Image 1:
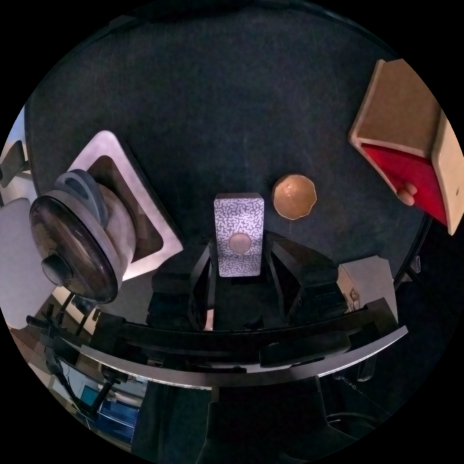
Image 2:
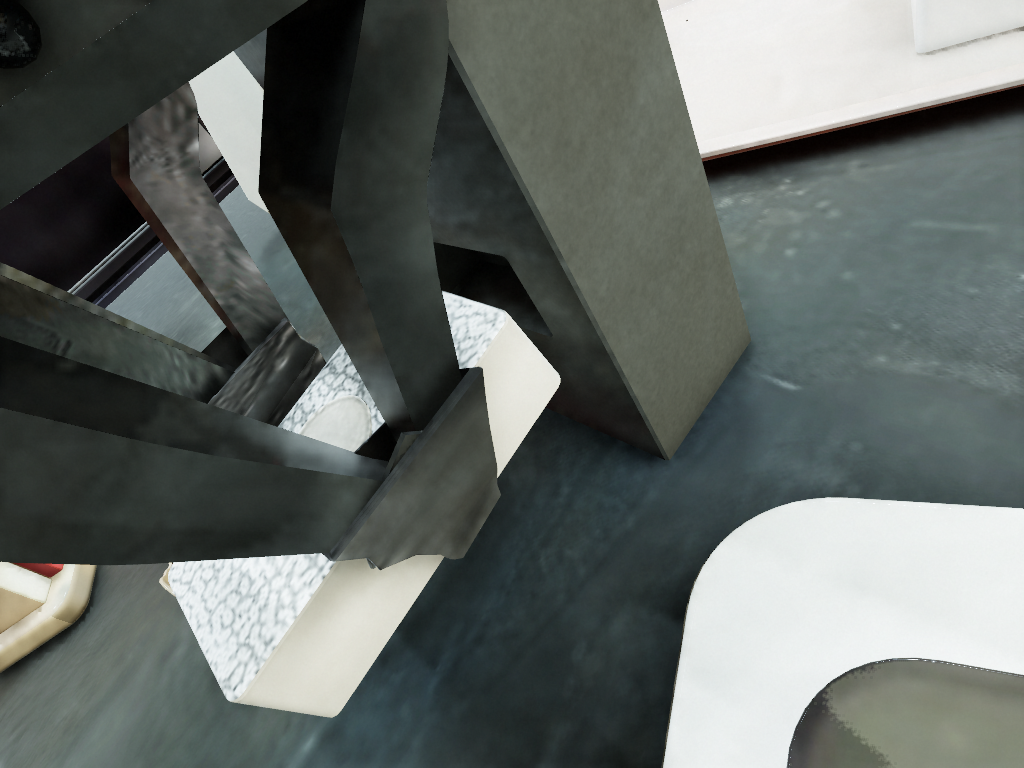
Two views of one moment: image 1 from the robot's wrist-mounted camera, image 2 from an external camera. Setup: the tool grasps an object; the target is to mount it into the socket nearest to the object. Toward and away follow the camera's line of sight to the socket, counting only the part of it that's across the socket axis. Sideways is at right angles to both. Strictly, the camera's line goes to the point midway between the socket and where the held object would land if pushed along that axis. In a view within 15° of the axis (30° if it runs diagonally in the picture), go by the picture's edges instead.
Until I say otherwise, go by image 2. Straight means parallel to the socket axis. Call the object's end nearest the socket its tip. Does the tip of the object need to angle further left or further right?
Further right

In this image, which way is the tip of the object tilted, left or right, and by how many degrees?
Left, 4 degrees

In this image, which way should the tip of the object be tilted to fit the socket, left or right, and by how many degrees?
Right, 4 degrees

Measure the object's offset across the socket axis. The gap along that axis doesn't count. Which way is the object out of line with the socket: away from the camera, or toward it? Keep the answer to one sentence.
It is out of line toward the camera.

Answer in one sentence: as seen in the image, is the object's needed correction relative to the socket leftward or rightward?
Its needed correction is leftward.

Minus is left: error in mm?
6.2 mm

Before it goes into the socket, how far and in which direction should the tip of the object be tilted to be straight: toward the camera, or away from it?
4° away from the camera
